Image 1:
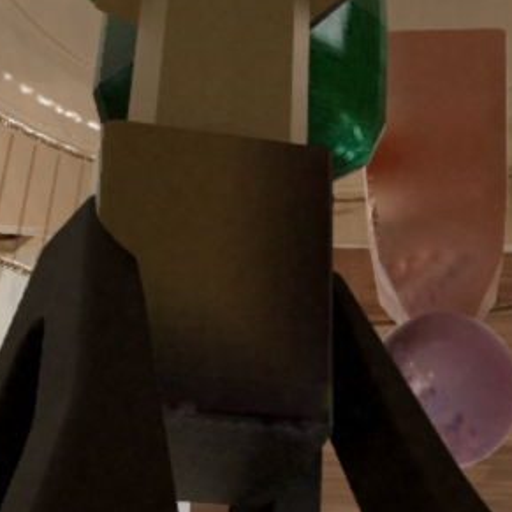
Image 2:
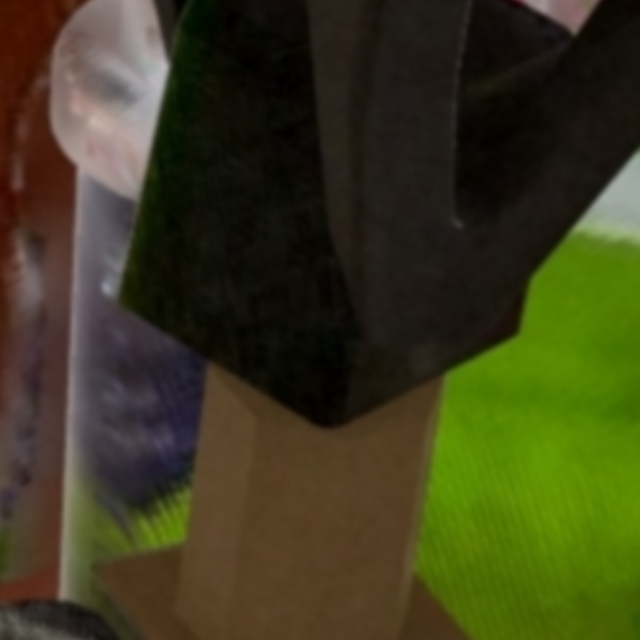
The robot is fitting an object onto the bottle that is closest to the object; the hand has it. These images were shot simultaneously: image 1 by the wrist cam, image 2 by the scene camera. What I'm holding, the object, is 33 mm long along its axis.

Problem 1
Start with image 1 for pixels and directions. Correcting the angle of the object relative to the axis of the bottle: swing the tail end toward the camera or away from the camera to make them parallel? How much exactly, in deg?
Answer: away, 4°
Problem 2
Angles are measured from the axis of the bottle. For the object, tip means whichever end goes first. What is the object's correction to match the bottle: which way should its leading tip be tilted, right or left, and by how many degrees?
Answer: Right, 2 degrees
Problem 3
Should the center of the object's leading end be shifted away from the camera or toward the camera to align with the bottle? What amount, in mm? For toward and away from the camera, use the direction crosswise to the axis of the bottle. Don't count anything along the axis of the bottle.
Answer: 0 mm
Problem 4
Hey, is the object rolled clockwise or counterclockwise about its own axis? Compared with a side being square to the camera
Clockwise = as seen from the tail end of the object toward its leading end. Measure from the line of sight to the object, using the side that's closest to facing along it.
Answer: clockwise
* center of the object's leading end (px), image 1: (198, 205)
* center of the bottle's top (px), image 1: (215, 171)
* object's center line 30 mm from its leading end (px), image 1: (189, 431)
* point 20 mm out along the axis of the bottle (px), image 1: (205, 314)
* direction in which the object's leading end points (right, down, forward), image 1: [-0.01, -0.81, 0.58]
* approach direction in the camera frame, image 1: [0.03, -0.85, 0.52]
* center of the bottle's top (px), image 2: (328, 367)
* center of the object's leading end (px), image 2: (319, 314)
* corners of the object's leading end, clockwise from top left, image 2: (107, 298), (311, 202), (527, 330), (328, 433)
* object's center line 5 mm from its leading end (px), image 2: (329, 270)
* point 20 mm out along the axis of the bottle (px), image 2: (354, 192)
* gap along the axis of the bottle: 5 mm
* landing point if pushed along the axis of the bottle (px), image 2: (313, 359)
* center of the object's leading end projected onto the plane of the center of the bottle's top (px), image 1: (201, 170)
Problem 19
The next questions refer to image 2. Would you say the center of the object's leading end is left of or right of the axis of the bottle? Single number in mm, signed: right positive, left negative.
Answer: -2
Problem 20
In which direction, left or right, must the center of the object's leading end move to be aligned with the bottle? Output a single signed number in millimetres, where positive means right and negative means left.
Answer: 2
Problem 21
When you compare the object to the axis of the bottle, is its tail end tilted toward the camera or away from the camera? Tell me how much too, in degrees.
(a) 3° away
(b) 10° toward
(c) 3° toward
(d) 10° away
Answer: a
